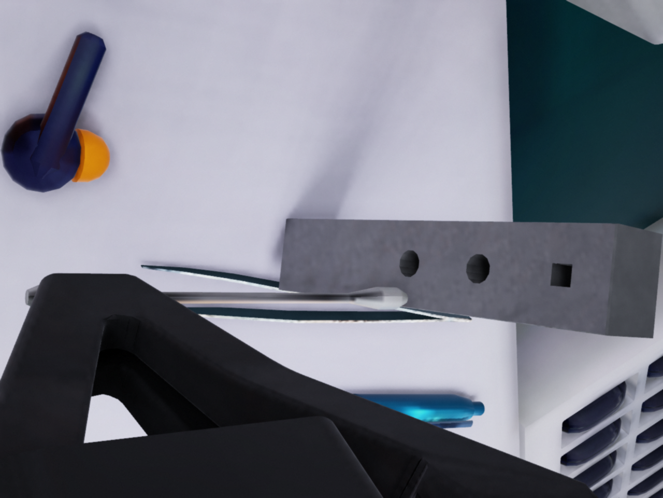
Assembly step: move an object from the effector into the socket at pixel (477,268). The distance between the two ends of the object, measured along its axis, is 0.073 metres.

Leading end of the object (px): (404, 298)
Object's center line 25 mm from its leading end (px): (300, 298)
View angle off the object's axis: 50 degrees
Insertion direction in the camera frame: [0.76, 0.10, 0.64]
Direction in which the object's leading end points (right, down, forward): [0.82, 0.04, 0.57]
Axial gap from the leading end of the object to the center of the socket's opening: 15 mm
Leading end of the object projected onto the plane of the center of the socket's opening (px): (453, 302)
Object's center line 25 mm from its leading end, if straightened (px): (308, 289)

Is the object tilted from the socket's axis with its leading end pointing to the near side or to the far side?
Near side

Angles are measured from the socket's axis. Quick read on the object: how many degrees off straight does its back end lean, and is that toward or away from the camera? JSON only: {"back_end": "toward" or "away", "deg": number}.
{"back_end": "away", "deg": 5}

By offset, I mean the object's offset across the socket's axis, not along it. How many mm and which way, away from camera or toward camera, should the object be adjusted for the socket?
6 mm toward the camera.

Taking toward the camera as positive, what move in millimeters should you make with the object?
6 mm
